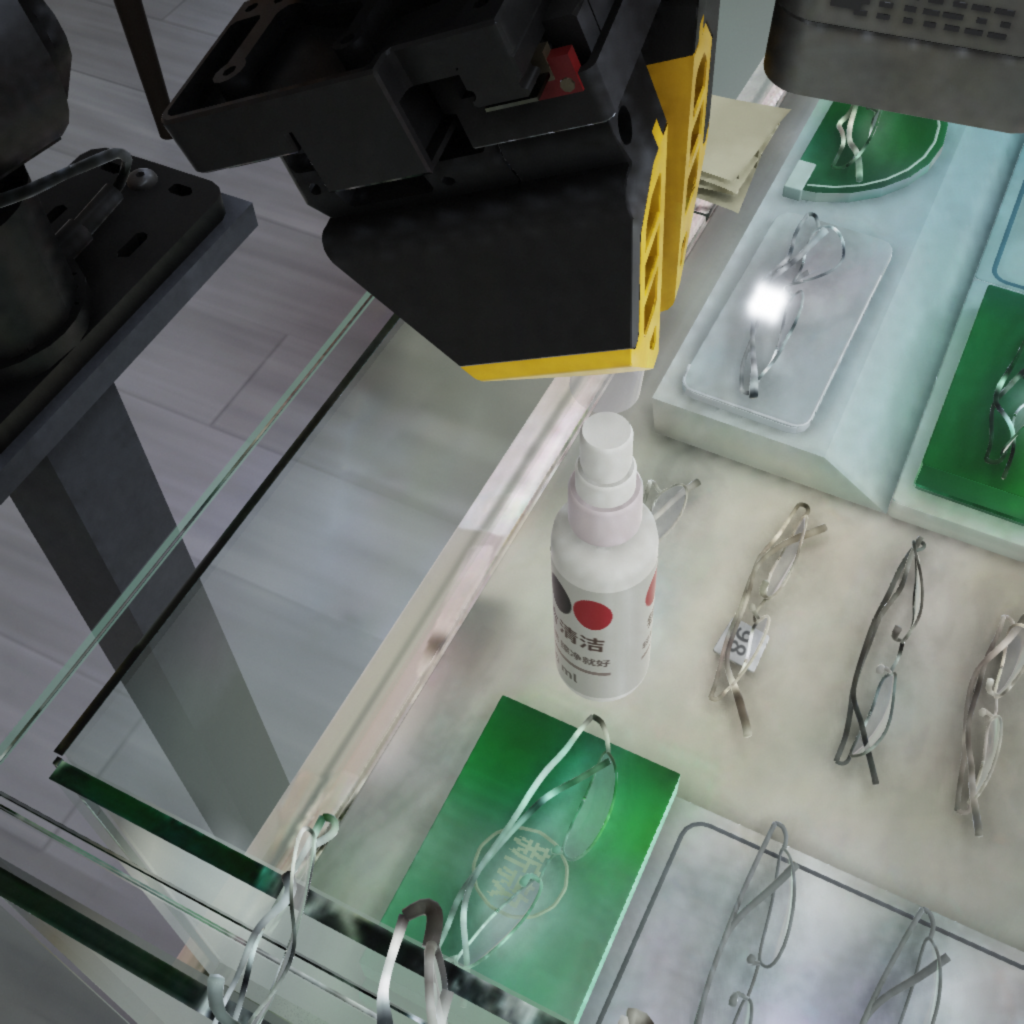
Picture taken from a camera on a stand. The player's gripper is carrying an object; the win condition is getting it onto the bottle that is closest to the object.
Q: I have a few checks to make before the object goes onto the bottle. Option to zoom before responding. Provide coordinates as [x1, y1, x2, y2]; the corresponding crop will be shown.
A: [540, 330, 680, 470]
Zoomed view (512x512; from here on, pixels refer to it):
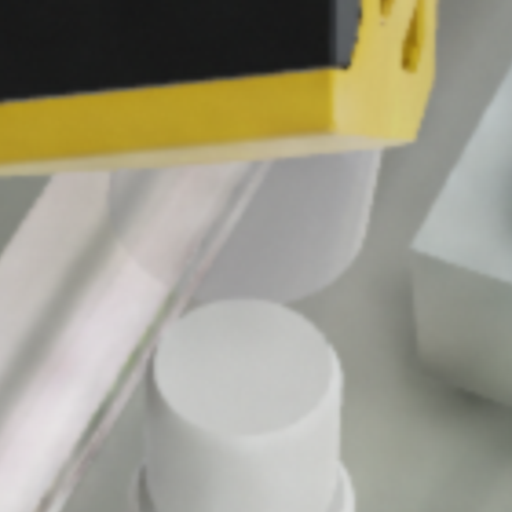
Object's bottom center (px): (237, 205)
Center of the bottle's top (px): (243, 365)
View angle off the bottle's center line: 40.3°
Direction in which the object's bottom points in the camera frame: [-0.05, 0.56, 0.83]
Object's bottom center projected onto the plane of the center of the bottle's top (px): (233, 329)

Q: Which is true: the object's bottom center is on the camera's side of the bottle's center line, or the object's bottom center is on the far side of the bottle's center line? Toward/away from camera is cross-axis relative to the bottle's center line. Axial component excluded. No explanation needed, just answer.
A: Far side

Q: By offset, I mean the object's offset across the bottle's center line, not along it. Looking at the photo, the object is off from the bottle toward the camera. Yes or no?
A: No

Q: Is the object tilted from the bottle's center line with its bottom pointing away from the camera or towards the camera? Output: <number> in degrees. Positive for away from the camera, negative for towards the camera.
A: 1.9

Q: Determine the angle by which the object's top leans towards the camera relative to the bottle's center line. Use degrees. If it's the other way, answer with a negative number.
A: 1.9
